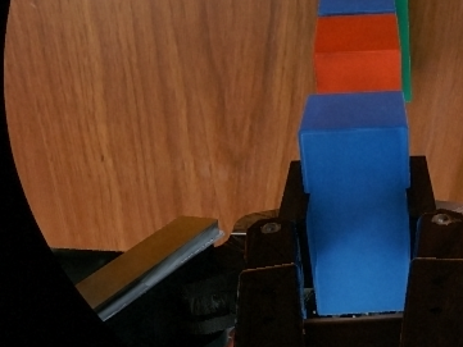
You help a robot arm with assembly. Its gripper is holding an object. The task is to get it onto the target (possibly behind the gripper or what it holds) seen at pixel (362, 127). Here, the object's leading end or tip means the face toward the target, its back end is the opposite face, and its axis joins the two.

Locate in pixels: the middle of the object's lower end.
(360, 180)

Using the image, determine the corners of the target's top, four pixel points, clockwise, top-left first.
(311, 53), (401, 49), (405, 189), (328, 193)

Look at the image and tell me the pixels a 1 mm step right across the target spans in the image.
2.8

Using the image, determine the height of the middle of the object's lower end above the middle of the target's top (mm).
29.9

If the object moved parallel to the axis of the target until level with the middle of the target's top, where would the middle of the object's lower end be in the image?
(360, 127)

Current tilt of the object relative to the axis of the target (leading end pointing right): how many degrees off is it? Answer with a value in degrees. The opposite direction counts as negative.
0

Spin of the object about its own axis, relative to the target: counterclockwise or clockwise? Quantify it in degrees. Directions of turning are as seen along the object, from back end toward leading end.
0°

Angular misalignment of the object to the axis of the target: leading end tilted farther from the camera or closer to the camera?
farther

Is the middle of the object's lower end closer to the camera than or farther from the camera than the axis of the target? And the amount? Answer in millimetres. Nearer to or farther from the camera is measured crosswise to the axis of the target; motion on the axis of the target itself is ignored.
0.2 mm closer
